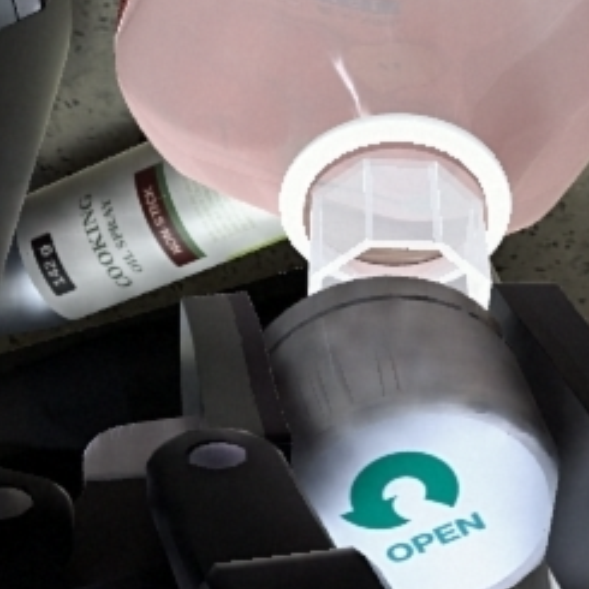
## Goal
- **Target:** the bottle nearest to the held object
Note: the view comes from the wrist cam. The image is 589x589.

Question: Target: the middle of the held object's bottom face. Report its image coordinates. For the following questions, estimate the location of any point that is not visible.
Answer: (376, 391)
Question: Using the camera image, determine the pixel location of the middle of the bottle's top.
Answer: (397, 306)
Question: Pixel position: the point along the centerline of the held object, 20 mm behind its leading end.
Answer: (410, 511)
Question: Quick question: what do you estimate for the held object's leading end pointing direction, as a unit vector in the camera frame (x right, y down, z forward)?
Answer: [0.01, -0.51, 0.86]
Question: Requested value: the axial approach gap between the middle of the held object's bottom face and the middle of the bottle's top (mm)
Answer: 29.7 mm
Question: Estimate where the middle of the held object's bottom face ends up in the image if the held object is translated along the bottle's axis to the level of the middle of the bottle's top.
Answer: (369, 222)
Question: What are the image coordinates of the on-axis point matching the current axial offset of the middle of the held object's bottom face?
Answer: (407, 478)
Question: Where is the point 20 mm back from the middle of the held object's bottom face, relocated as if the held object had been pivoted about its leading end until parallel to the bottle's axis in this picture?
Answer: (381, 533)
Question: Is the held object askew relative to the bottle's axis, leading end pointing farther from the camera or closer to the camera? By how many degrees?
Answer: farther, 9°
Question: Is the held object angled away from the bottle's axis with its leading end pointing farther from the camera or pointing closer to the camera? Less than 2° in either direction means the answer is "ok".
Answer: farther
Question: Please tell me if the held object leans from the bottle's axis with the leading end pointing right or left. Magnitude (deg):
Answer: left, 9°
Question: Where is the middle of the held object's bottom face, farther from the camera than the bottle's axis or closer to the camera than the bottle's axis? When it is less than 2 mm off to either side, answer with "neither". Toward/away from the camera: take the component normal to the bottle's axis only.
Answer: closer
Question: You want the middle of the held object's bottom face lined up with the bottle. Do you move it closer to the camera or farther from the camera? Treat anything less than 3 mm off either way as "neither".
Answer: farther
